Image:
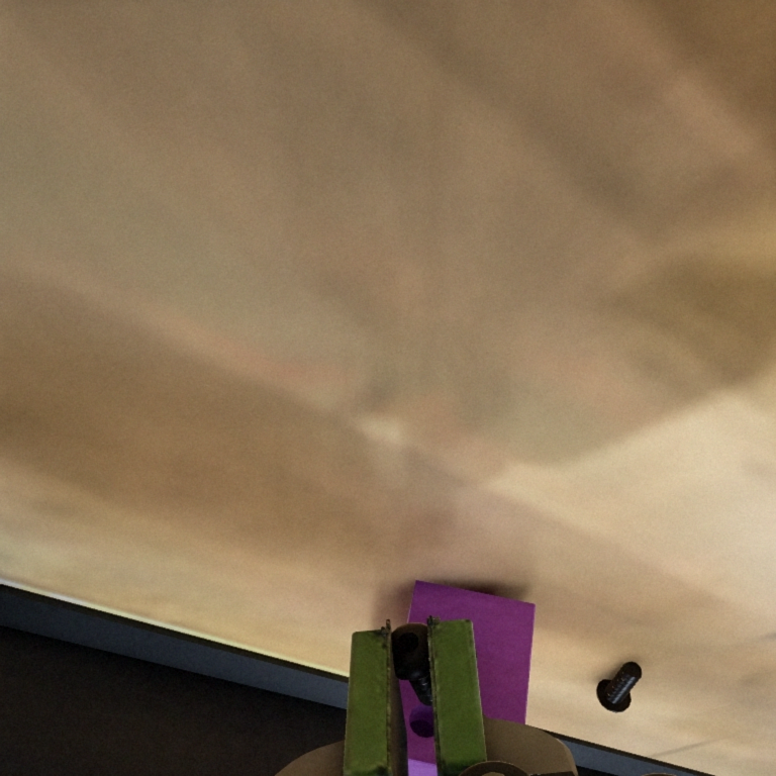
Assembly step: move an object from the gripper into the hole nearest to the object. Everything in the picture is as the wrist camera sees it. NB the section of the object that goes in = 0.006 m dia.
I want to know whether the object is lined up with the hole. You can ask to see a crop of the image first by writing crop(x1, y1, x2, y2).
crop(330, 566, 540, 776)
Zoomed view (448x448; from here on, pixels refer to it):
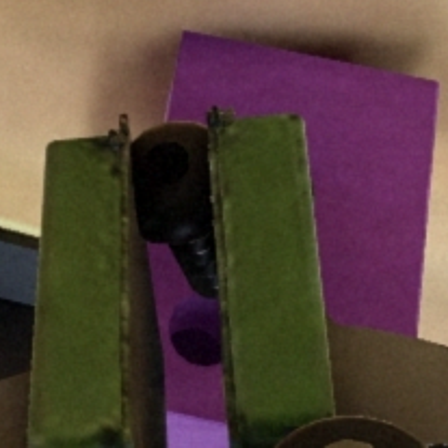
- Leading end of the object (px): [220, 272]
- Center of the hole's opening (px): [203, 329]
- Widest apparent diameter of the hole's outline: 73 px
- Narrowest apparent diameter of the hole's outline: 69 px
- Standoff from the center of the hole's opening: 25.5 mm
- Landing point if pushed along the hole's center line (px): [192, 356]
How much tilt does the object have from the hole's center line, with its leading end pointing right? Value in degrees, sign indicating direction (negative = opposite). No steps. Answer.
21
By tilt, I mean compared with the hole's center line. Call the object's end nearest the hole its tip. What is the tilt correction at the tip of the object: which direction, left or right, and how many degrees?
Left, 21°
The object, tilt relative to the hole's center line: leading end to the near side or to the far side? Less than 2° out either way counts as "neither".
neither
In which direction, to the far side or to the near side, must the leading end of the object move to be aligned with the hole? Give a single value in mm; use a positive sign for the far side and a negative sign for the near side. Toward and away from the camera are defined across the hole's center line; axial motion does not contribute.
2.9
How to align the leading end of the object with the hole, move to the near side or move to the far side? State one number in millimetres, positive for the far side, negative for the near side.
2.9
